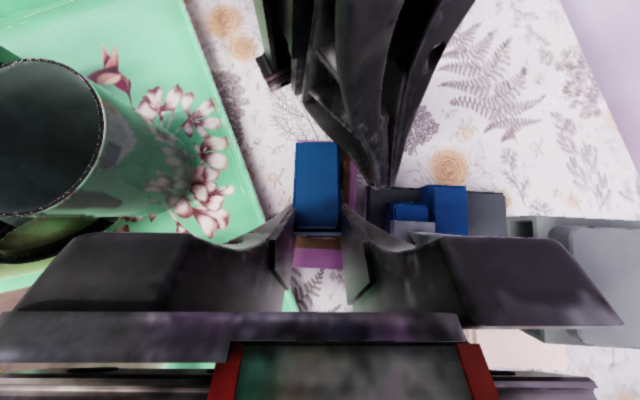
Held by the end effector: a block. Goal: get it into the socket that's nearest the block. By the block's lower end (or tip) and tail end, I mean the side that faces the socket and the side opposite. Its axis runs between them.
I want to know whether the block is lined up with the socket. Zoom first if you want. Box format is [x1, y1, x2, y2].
[230, 100, 410, 280]
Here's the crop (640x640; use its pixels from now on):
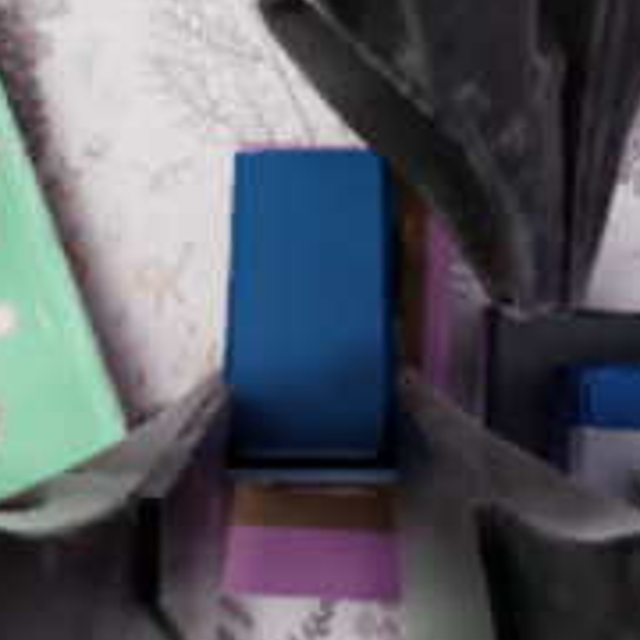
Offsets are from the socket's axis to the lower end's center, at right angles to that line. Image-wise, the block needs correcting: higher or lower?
Lower
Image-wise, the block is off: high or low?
High
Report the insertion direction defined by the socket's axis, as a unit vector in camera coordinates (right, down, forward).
[0.01, 0.12, 0.99]
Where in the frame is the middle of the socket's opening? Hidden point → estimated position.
[331, 345]
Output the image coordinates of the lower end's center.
[314, 332]
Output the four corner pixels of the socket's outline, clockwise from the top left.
[265, 201], [410, 207], [400, 496], [248, 488]
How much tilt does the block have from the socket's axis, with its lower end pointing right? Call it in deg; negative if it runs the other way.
+1
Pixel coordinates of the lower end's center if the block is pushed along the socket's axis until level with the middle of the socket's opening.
[314, 338]
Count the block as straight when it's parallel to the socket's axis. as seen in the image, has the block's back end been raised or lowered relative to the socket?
it's been raised.
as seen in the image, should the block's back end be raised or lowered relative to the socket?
it should be lowered.
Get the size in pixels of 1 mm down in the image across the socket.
4.4
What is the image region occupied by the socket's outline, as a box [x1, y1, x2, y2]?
[248, 201, 410, 496]
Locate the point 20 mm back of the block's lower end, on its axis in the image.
[311, 298]
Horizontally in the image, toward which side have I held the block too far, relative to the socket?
The left.
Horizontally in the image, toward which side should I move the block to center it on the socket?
The right.
